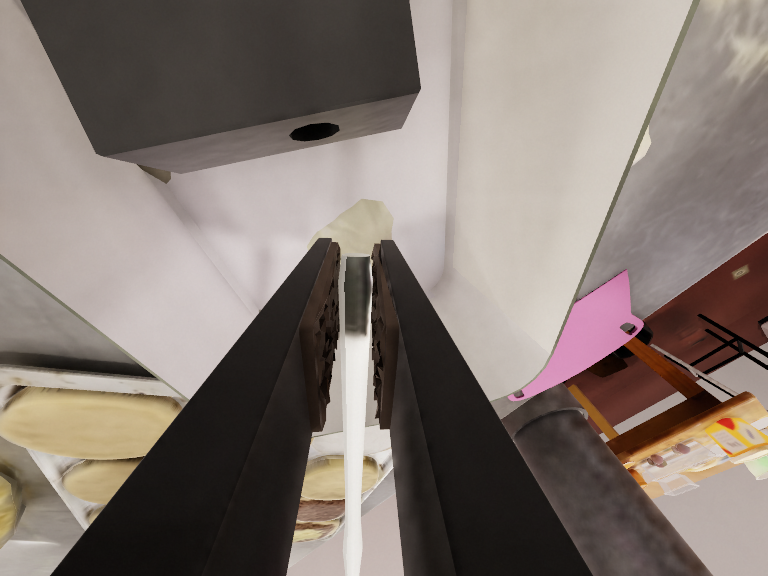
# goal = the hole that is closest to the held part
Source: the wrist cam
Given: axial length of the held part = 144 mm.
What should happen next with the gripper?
Swing the held part's rear end 14.3° to the right, pivoting on its leading end. Shift the held part 2.7 mm to the left and 1.7 mm toward the viewer. Then guide it straight in.
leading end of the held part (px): [356, 254]
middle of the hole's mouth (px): [315, 132]
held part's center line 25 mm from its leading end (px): [354, 337]
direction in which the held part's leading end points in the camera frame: [0.04, -0.96, -0.26]
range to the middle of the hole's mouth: 7.1 cm
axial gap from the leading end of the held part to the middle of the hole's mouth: 30.1 mm
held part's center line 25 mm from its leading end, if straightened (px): [375, 334]
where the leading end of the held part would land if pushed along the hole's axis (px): [326, 133]
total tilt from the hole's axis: 14.3°
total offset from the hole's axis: 3.1 mm
